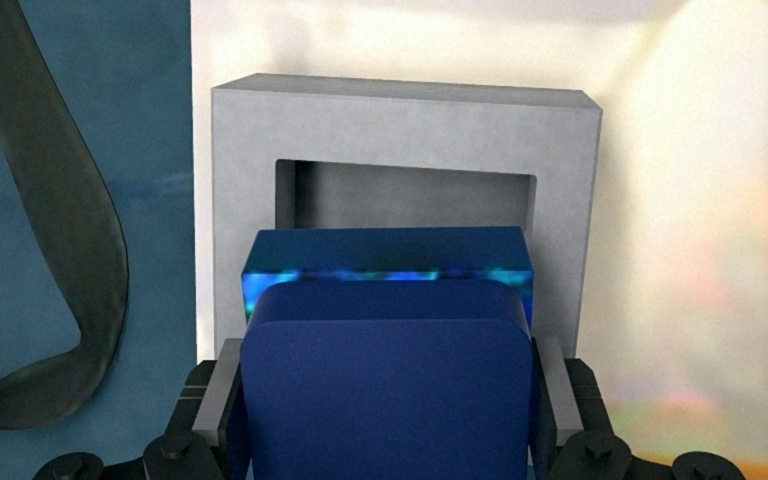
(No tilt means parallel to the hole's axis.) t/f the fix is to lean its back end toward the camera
true
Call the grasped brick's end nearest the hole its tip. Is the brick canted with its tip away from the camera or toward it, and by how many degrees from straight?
Tip toward the camera, 8.0°
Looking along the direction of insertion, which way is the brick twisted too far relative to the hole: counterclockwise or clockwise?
counterclockwise
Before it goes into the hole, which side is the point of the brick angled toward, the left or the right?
It's angled toward the left.
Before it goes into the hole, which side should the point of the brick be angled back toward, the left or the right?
It should be angled back toward the right.
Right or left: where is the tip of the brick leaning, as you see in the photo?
left
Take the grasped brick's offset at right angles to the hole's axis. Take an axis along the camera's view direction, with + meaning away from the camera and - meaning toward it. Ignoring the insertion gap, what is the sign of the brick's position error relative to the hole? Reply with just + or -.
+
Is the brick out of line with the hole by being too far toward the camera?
No
